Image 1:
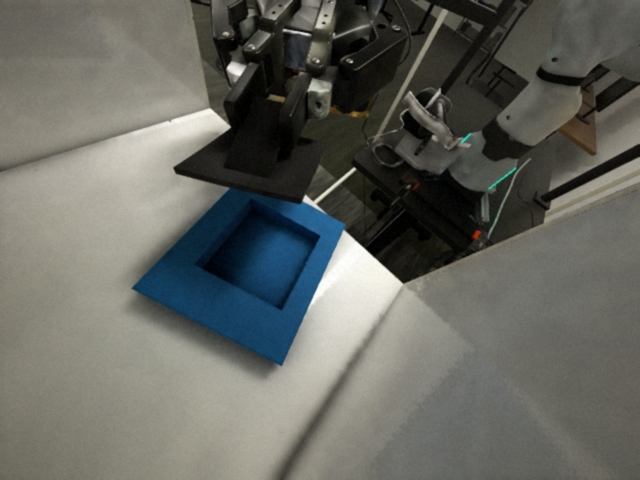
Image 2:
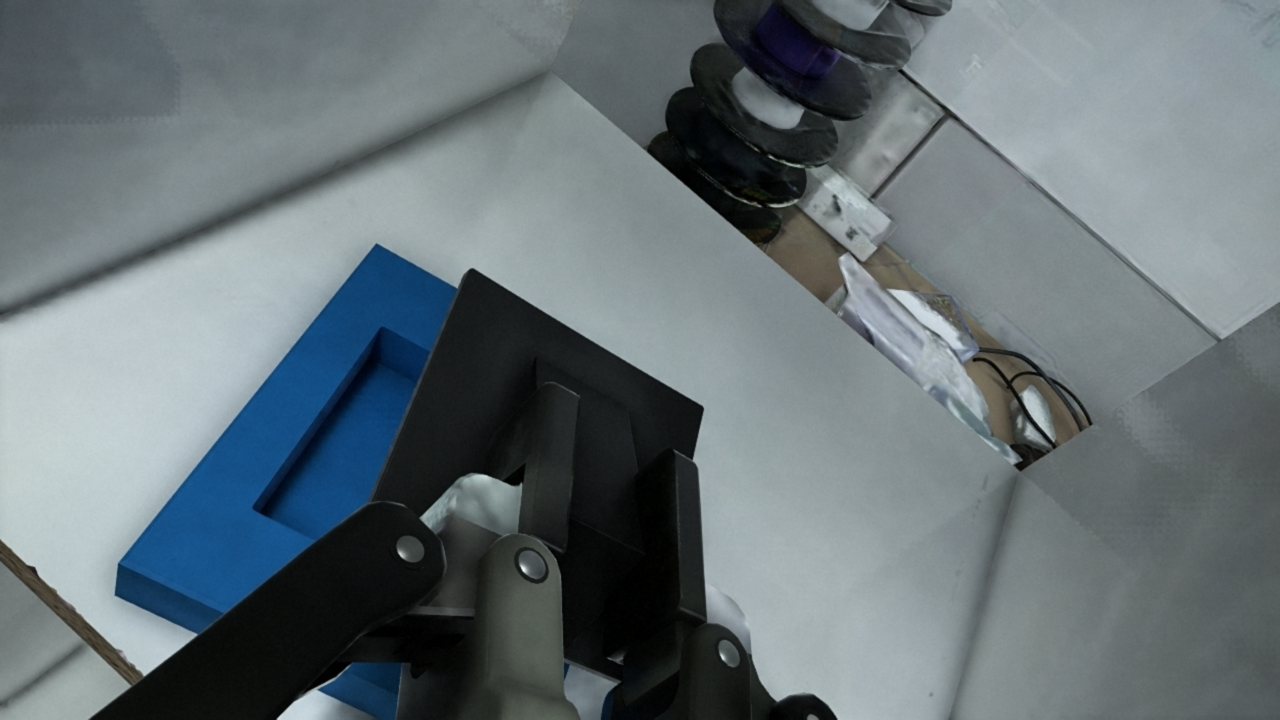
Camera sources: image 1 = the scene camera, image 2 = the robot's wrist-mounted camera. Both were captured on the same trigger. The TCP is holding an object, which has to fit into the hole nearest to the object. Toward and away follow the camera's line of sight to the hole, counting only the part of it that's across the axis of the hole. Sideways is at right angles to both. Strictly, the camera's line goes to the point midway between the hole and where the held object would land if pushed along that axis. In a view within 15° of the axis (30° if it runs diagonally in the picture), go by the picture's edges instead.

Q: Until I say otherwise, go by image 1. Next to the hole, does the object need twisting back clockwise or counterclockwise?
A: clockwise

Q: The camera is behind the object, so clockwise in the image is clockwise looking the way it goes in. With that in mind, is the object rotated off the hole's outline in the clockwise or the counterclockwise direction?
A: It's rotated off in the counterclockwise direction.

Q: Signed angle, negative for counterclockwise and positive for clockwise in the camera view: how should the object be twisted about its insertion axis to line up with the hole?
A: 9°

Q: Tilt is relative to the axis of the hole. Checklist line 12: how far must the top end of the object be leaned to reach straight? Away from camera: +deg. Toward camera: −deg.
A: -14°

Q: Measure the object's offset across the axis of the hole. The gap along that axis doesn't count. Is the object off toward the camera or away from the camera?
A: away from the camera

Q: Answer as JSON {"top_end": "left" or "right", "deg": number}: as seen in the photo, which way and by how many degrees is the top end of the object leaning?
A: {"top_end": "left", "deg": 7}

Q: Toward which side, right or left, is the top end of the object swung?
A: left

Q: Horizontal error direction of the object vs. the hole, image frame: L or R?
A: L

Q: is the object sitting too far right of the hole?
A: no
